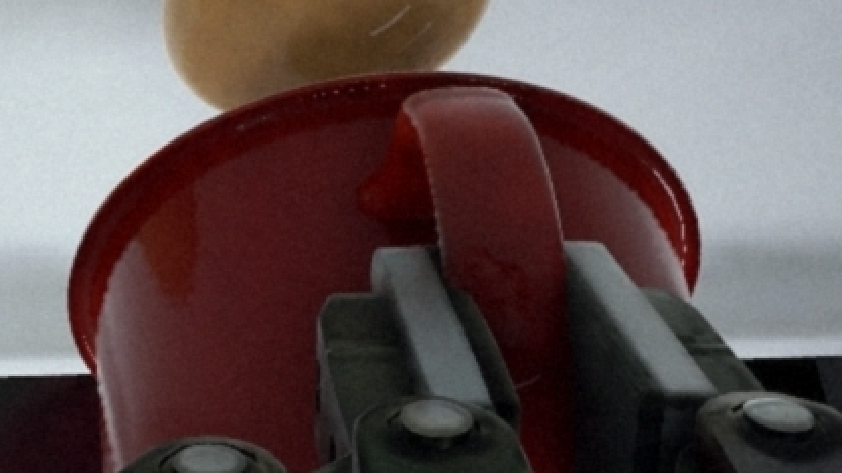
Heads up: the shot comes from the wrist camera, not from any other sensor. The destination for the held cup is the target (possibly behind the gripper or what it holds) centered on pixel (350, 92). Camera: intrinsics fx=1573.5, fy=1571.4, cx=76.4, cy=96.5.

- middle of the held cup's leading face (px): (373, 281)
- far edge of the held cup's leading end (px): (398, 446)
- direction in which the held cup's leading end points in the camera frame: [0.00, -0.70, 0.71]
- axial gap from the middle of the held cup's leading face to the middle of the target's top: 35 mm
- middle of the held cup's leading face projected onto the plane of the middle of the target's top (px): (345, 81)
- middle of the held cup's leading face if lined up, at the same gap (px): (378, 291)

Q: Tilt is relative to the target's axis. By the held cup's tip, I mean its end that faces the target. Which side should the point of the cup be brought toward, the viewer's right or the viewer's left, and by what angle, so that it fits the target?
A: The viewer's right, 2°

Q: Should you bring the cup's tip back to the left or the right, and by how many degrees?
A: The right, 2°

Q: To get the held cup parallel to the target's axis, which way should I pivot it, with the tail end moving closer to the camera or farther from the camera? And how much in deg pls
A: farther, 16°

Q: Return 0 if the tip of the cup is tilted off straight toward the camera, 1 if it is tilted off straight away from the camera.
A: 1

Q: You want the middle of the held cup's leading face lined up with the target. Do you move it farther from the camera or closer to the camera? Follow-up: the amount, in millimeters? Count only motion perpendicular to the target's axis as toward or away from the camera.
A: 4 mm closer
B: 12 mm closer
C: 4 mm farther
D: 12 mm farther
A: C

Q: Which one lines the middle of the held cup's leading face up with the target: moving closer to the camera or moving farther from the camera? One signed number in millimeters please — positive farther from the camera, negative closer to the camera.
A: 4
